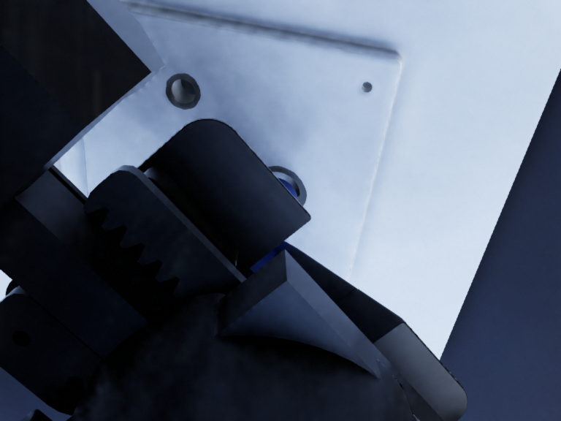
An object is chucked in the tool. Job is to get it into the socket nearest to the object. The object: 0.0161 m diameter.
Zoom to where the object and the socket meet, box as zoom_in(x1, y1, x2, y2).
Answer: zoom_in(230, 120, 330, 220)
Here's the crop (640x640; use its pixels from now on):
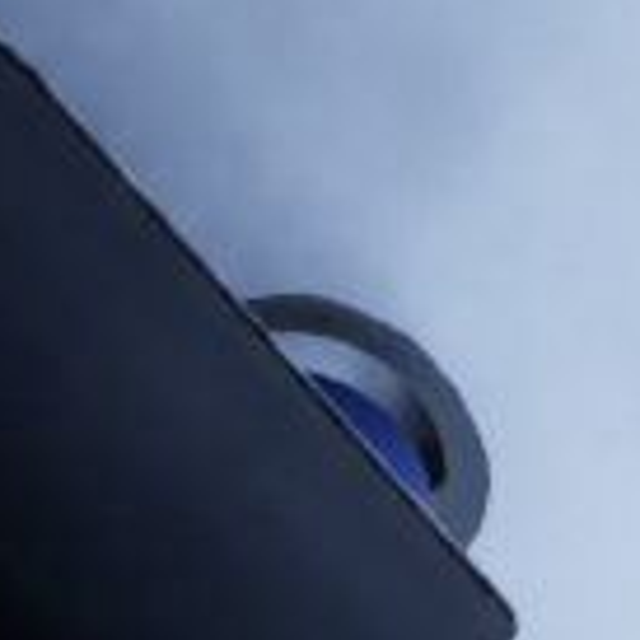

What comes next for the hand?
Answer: Tilt the object's tail end 2° right and 3° to the near side, pivoting on its leading end. Shift the object 1 mm to the far side. Then guide it straight in.
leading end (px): (296, 486)
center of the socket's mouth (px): (300, 464)
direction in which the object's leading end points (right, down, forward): [0.25, -0.53, 0.81]
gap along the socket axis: 3 mm
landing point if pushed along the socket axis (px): (308, 458)
